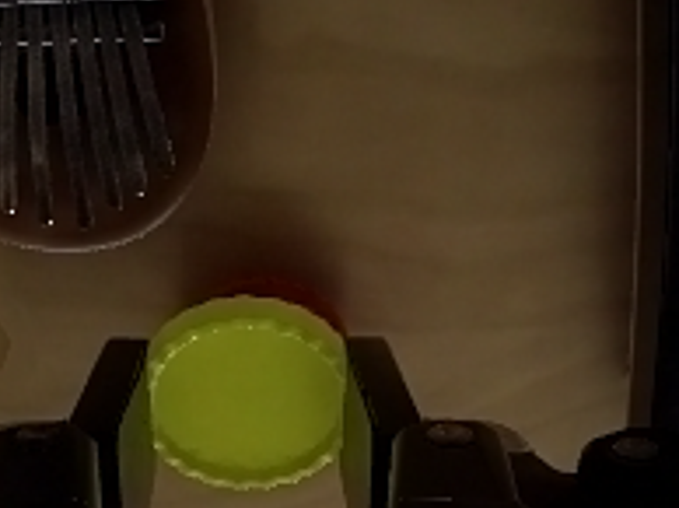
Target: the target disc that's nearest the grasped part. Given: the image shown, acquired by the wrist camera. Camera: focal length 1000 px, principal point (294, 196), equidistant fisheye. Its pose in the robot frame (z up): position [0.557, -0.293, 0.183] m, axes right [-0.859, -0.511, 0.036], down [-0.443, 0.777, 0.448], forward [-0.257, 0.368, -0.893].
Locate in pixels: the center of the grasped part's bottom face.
(247, 384)
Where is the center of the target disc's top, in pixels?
(267, 370)
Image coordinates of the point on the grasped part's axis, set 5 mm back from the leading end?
(247, 406)
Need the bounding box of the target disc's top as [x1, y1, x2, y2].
[182, 298, 353, 435]
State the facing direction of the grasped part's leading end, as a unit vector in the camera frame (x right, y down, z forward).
[-0.03, -0.46, 0.89]
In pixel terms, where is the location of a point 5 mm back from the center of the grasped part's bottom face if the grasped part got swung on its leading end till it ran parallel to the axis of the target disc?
(247, 405)
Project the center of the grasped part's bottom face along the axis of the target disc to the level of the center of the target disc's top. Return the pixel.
(248, 270)
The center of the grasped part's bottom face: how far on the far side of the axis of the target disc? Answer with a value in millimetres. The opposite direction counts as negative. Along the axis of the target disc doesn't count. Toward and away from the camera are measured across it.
-21.6
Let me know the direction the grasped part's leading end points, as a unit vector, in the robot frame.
[0.00, -0.02, -1.00]
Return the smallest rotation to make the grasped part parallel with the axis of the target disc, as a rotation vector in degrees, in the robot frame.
[1, 0, 0]
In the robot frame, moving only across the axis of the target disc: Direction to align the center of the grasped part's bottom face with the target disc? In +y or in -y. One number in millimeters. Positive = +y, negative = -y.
16.9
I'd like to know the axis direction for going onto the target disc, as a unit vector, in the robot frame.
[0.00, 0.00, -1.00]
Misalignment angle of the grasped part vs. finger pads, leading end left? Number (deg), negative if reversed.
0
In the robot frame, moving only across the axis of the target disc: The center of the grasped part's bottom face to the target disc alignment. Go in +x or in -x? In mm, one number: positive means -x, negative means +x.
13.7
